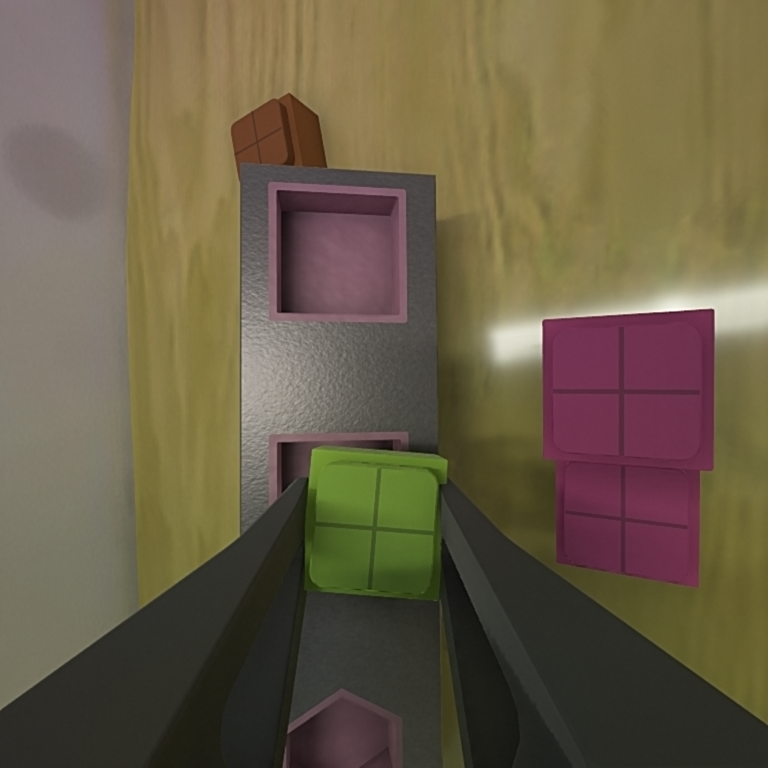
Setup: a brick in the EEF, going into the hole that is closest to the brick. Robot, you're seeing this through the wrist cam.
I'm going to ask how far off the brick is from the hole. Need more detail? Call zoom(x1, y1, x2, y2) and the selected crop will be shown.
zoom(180, 290, 480, 590)
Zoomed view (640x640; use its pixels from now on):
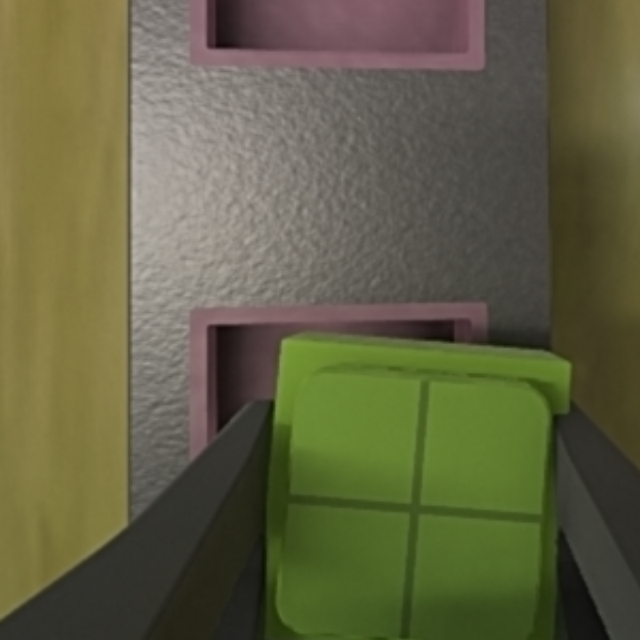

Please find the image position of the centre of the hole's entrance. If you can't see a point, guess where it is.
[342, 454]

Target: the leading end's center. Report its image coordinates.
[415, 466]

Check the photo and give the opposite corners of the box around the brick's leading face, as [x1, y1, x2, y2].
[279, 331, 548, 605]

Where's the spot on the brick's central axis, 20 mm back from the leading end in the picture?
[414, 500]

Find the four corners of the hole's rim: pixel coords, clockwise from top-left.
[206, 324], [471, 318], [474, 580], [206, 596]

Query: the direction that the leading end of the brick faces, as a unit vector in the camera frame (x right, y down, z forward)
[-0.02, 0.10, 1.00]

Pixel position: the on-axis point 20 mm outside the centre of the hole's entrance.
[350, 495]

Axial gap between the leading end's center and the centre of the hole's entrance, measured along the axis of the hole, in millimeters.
Hard to tell from nearly end-on: about 0 to 11 mm. A look from the side would help.

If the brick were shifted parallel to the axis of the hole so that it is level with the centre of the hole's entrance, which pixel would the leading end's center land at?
[410, 455]

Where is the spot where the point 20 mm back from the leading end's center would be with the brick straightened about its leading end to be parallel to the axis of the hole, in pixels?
[438, 512]

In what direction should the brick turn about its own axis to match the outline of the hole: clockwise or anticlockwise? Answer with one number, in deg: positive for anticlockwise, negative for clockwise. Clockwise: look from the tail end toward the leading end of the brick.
5

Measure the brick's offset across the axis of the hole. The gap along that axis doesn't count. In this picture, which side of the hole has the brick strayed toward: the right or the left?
It has strayed toward the right.

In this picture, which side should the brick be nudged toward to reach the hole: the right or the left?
It should be nudged toward the left.

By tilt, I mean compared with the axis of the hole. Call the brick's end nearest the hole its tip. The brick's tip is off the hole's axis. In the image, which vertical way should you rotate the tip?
Up

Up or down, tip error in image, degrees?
Down 4°

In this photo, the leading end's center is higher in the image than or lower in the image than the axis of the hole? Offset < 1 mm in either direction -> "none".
none

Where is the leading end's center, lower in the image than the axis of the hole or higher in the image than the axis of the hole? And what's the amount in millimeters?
0 mm

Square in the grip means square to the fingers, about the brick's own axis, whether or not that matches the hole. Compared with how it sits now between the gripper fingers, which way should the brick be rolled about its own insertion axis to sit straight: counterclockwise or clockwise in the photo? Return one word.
counterclockwise
